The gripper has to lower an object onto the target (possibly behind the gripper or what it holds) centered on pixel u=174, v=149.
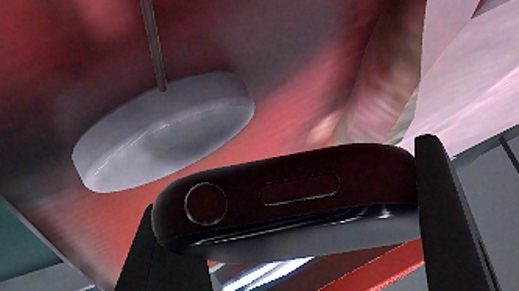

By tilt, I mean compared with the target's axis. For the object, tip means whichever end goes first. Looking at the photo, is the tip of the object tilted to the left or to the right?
To the right.

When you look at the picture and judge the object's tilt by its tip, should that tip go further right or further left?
The tip should go further left.

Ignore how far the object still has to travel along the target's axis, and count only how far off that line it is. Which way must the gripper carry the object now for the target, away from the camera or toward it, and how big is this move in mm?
Toward the camera, 6 mm.

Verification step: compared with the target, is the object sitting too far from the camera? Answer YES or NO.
YES

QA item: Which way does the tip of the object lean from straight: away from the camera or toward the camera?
The tip leans 2.5° away from the camera.

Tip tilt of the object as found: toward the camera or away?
As found, the tip is tilted 2.5° away from the camera.

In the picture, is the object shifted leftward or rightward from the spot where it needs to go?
It's shifted rightward.

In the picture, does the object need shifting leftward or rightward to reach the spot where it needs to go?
It needs shifting leftward.

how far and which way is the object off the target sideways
17 mm right
